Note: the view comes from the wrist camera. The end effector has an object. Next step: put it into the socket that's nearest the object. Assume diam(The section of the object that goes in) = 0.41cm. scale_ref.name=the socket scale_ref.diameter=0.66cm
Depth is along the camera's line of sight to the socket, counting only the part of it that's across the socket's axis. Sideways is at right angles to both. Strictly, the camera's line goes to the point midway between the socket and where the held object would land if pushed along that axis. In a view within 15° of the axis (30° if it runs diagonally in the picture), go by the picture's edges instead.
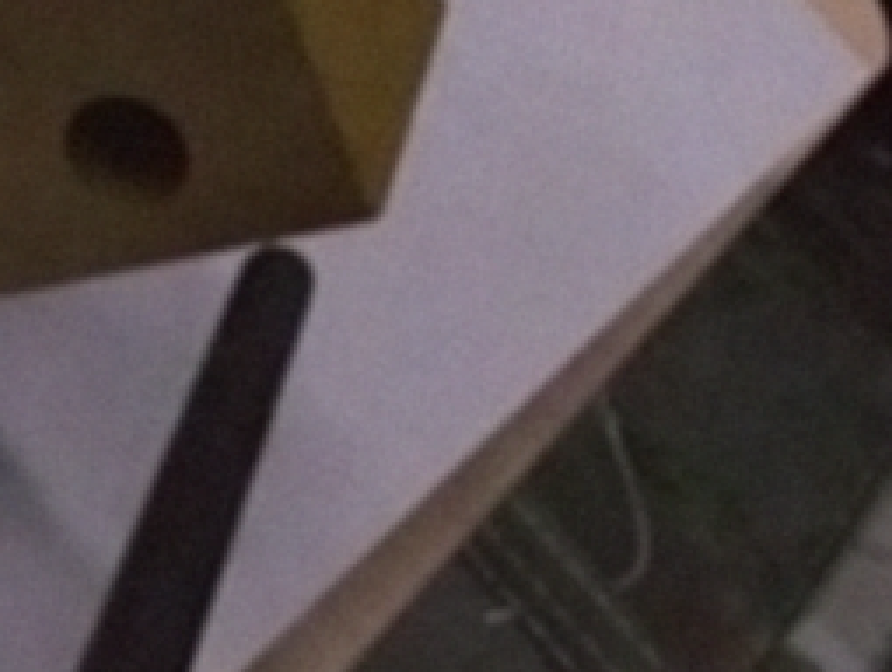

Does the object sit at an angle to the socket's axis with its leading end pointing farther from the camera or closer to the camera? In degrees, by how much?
Farther, 1 degree
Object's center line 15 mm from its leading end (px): (211, 459)
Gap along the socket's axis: 2 mm
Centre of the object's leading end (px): (281, 267)
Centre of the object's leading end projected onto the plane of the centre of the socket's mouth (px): (288, 248)
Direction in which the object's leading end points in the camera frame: [0.23, -0.65, 0.72]
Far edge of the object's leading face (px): (268, 295)
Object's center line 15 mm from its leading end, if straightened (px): (209, 463)
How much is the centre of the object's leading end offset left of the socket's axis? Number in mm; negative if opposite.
-9
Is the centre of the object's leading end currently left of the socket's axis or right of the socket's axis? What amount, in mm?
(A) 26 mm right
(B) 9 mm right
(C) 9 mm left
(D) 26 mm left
B
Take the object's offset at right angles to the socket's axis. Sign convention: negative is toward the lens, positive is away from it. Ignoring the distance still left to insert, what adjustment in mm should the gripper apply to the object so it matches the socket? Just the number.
-1
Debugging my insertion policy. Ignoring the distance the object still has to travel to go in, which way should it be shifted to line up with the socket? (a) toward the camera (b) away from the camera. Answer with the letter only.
a
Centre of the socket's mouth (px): (126, 153)
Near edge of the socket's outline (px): (146, 101)
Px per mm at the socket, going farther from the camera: 16.4
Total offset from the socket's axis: 9 mm
